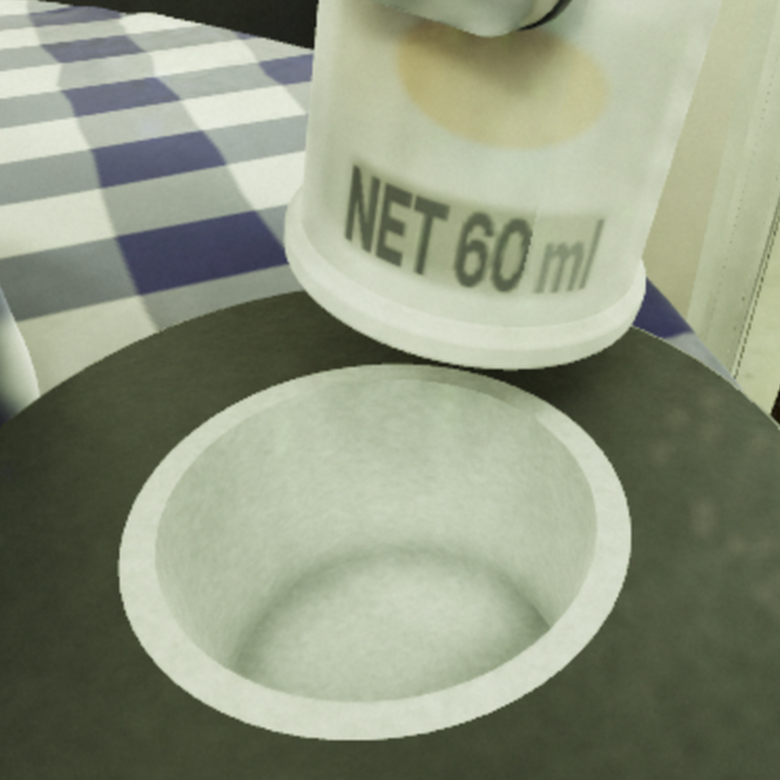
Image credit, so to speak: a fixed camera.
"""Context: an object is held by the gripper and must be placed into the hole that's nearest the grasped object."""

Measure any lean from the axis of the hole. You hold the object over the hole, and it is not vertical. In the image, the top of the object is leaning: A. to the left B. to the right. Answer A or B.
B

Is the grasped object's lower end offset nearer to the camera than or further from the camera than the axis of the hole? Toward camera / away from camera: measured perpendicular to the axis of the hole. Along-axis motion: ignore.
Further

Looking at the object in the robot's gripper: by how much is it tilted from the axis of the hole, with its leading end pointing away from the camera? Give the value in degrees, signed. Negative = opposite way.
3

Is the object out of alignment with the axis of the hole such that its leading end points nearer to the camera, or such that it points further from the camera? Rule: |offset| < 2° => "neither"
Further

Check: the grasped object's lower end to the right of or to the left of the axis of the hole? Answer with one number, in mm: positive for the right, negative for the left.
11.8

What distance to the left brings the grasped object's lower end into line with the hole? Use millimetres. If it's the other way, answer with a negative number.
11.8
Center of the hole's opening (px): (379, 507)
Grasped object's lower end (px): (466, 260)
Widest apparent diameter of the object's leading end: 358 px
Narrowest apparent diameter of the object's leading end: 186 px
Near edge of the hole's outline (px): (375, 701)
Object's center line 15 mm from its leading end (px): (489, 144)
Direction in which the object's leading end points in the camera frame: [-0.17, 0.70, 0.70]
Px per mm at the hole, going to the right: 8.7
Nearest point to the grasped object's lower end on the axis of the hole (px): (367, 394)
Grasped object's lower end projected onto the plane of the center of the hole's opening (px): (466, 364)
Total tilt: 11°
